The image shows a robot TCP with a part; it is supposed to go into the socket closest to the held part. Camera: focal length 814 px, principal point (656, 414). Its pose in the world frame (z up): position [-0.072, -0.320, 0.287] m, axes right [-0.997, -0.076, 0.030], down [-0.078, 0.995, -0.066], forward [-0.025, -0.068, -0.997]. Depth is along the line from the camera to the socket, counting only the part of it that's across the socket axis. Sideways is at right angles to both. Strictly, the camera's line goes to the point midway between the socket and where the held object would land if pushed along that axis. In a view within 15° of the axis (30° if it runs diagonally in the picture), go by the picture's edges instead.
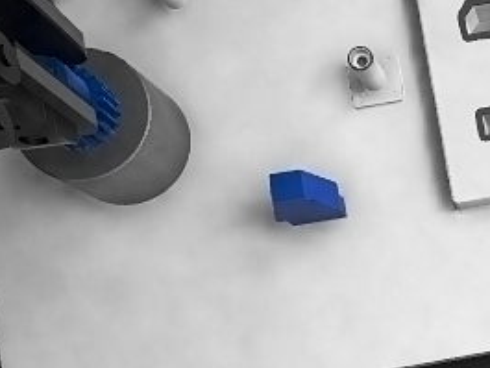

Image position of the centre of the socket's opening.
(79, 113)
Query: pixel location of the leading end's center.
(81, 115)
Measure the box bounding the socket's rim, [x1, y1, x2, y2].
[41, 76, 118, 149]
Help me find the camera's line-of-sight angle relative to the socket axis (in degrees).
39.1°
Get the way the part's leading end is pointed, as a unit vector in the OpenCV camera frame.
[-0.13, 0.09, 0.99]
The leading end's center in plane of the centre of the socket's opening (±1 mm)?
No
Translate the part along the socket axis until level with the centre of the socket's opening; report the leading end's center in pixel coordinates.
(109, 133)
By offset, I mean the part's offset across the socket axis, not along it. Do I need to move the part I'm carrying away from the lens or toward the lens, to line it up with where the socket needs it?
I need to move it away from the lens.
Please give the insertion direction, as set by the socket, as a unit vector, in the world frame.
[0.00, 0.00, -1.00]
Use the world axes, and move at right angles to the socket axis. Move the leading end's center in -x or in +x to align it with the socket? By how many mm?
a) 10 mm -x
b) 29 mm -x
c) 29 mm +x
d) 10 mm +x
d
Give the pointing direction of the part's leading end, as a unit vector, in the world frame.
[0.10, 0.04, -0.99]
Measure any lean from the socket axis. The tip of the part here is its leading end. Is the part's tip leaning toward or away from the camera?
It's leaning away from the camera.
